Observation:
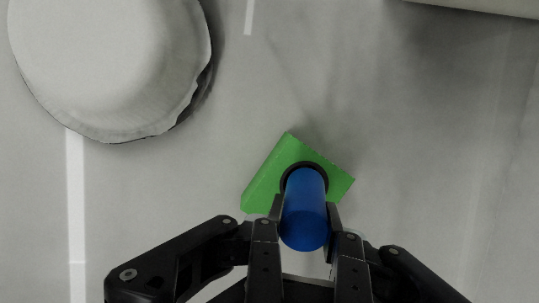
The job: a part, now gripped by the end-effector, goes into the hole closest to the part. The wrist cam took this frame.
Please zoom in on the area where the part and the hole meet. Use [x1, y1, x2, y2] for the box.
[260, 120, 390, 250]
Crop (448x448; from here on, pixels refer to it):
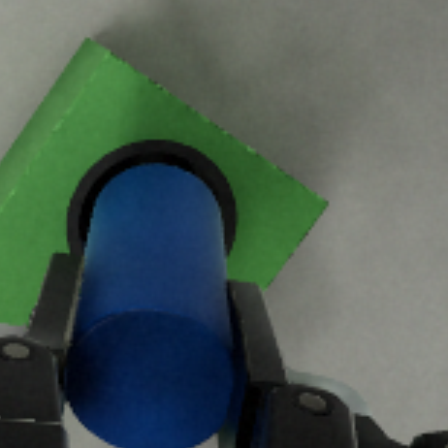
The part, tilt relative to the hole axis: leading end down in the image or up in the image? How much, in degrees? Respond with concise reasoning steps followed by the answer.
Leading end at (156, 221)
50 mm back along its center line: (150, 347)
If it were straight, that would be at (220, 306)
The difference has a component of 43.4 px down in the image
At about 5.32 px/mm, that's 43.4 / 5.32 = 8.2 mm
Its rear end leans asin(8.2 / 50) = 9° that way, so its leading end points up in the image
Final answer: Up, 9°
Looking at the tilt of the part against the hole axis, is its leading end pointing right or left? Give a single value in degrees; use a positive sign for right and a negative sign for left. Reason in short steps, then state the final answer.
Leading end at (156, 221)
50 mm back along its center line: (150, 347)
If it were straight, that would be at (220, 306)
The difference has a component of 65.8 px left
At about 5.55 px/mm, that's 65.8 / 5.55 = 11.9 mm
Its rear end leans asin(11.9 / 50) = 14° that way, so its leading end points right
Final answer: 14
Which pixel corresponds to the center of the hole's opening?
(152, 224)
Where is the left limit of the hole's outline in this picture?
(78, 226)
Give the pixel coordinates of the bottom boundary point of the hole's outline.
(150, 294)
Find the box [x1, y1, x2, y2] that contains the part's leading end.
[92, 162, 221, 277]
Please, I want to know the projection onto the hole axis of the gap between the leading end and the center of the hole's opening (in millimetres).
4.3 mm
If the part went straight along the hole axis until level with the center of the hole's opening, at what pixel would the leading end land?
(152, 215)
